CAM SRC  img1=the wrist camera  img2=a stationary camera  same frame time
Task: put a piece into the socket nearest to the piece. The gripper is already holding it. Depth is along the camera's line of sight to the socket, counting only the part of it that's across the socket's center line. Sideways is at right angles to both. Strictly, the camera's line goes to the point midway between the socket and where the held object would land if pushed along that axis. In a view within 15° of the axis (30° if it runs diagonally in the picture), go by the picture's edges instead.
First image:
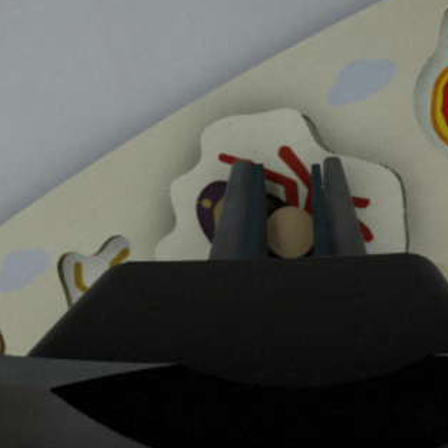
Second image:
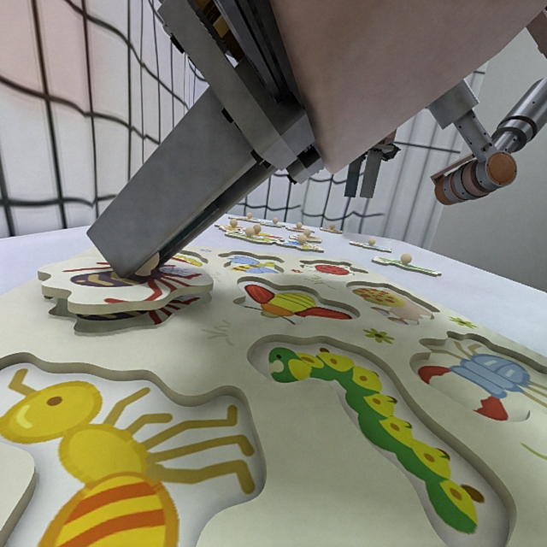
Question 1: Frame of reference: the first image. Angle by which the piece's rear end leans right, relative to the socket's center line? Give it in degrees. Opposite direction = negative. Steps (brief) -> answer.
Bottom at (281, 231)
10 mm back along its center line: (279, 229)
If it were straight, that would be at (278, 228)
The difference has a component of 0.9 px right
At about 4.16 px/mm, that's 0.9 / 4.16 = 0.2 mm
Its rear end leans asin(0.2 / 10) = 1° that way, so its bottom points left
Answer: 1

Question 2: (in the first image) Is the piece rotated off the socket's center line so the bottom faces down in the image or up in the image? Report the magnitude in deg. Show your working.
Bottom at (281, 231)
10 mm back along its center line: (279, 229)
If it were straight, that would be at (278, 228)
The difference has a component of 1.0 px down in the image
At about 4.15 px/mm, that's 1.0 / 4.15 = 0.2 mm
Its rear end leans asin(0.2 / 10) = 1° that way, so its bottom points up in the image
Answer: 1° up

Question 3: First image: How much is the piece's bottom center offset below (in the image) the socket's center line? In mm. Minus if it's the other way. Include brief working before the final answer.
Bottom at (281, 231), socket at (294, 225)
Gap along the axis ≈ 7.7 mm
Pushed straight in, it lands at (282, 232)
Its miss has a component of 7.0 px down in the image
Scale that way ≈ 3.62 px/mm
Offset = 7.0 / 3.62 = 1.9 mm
Answer: 1.9

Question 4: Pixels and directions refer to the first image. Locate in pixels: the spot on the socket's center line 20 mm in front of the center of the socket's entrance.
(291, 219)

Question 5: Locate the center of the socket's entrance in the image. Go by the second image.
(138, 295)

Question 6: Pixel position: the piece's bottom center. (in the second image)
(136, 281)

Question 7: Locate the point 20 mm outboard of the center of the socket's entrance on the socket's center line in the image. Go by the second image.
(138, 251)

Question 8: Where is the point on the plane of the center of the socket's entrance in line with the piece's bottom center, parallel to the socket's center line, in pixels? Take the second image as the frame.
(136, 298)
